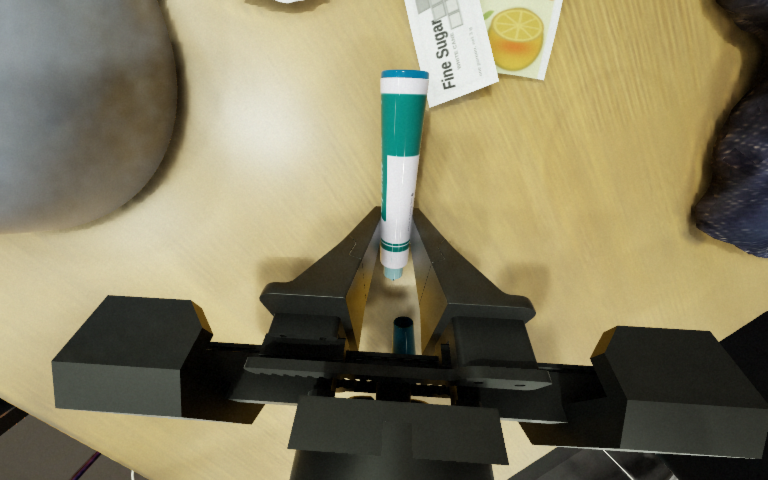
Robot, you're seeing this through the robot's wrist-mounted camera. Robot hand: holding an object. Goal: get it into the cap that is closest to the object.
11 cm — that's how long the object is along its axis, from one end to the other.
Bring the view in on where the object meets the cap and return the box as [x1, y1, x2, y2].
[320, 240, 460, 380]
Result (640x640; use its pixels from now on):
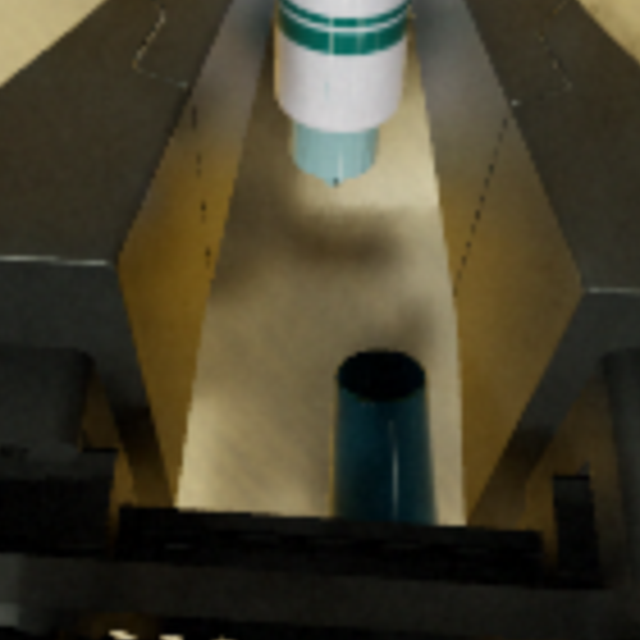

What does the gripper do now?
Swing the object's back end 4° left and 15° to the far side, pivoting on its leading end. Move the object 6.2 mm right and 1.7 mm to the near side. Then push it straight in.

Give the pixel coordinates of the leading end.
[332, 183]

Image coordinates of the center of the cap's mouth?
[380, 375]

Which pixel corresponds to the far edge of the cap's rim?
[379, 350]

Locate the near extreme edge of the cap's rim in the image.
[382, 401]

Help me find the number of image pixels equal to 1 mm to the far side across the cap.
4.2

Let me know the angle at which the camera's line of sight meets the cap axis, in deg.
55°

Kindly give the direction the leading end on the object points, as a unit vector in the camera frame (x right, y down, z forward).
[-0.03, 0.86, 0.52]

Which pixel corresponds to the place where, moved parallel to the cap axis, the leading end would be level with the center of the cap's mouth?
[338, 368]
